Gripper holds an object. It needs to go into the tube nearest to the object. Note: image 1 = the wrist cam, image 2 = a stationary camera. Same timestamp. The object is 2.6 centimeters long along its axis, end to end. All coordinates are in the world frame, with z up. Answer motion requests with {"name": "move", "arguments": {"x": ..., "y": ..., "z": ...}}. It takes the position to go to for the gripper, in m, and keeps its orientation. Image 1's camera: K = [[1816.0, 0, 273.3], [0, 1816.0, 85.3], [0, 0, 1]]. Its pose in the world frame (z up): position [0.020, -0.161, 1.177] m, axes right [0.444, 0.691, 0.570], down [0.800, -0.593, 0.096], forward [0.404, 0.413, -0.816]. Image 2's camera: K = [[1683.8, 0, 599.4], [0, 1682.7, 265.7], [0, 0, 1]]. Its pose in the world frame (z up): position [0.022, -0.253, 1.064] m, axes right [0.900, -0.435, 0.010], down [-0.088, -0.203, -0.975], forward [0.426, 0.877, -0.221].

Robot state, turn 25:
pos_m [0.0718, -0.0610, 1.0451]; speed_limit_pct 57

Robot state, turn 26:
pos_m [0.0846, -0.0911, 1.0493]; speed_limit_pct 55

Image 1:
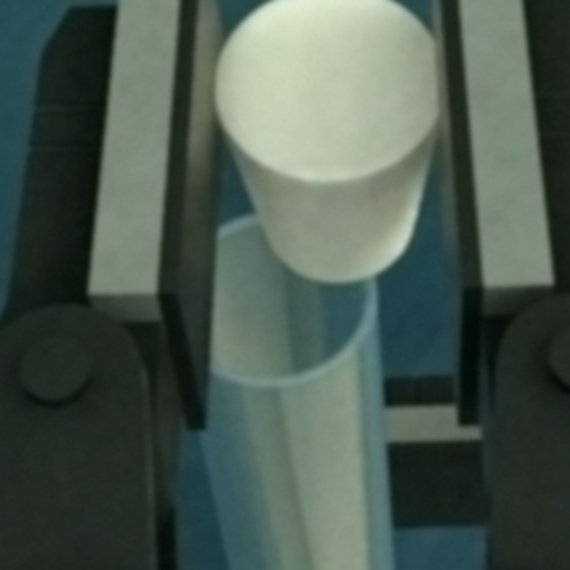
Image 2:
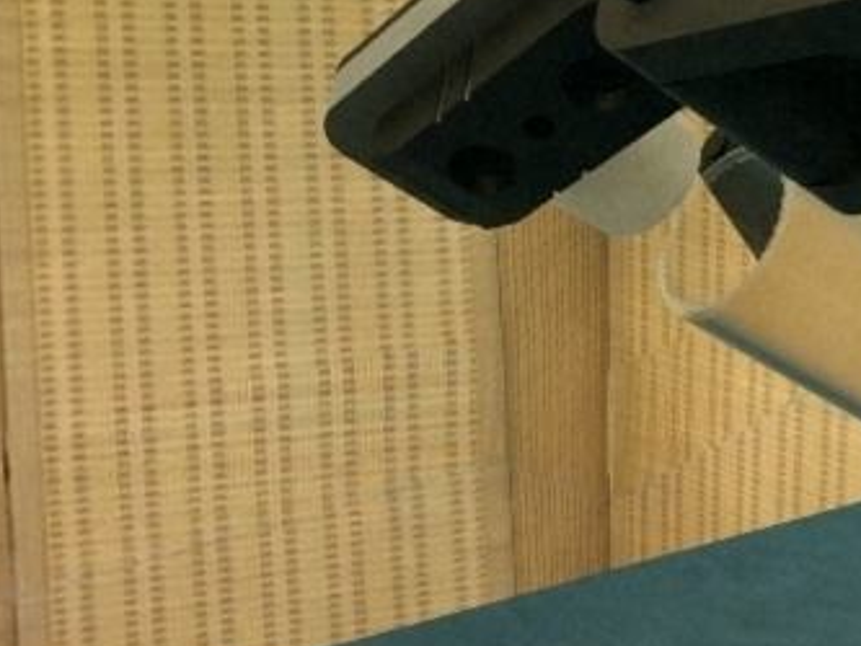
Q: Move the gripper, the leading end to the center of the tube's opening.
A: {"name": "move", "arguments": {"x": 0.0882, "y": -0.0999, "z": 1.0454}}

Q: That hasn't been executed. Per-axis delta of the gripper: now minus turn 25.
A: [0.0128, -0.0301, 0.0042]

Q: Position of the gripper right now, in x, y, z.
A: [0.0846, -0.0911, 1.0493]
